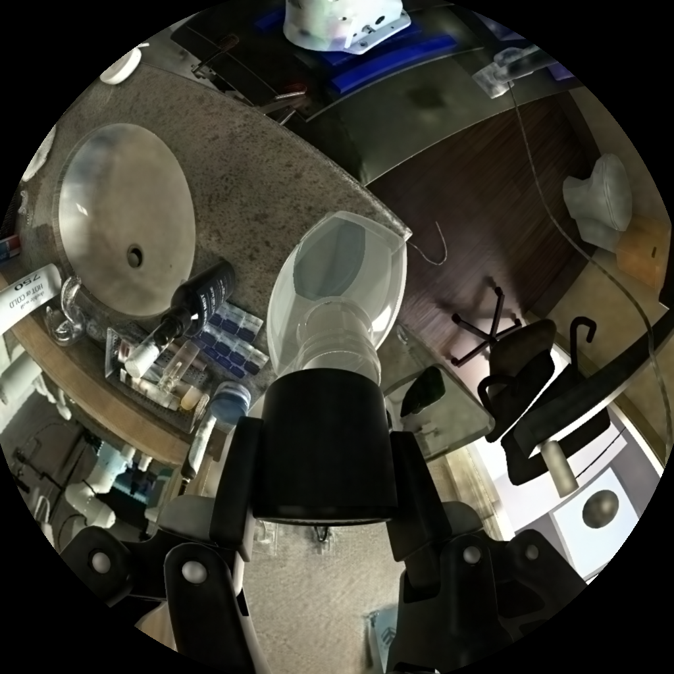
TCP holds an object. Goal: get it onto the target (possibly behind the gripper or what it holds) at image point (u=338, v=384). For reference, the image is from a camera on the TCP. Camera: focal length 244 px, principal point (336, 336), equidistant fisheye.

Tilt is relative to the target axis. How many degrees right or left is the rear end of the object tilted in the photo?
2° left.
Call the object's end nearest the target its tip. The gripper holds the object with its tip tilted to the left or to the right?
The tip is tilted to the right.
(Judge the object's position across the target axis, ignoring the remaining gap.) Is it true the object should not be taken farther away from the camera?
No
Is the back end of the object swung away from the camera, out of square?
Yes
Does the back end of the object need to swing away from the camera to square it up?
No
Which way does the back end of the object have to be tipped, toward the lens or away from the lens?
Toward the lens
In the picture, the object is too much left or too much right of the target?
Too much left
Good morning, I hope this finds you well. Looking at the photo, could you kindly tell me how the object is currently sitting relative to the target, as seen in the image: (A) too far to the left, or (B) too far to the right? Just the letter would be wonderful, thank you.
A
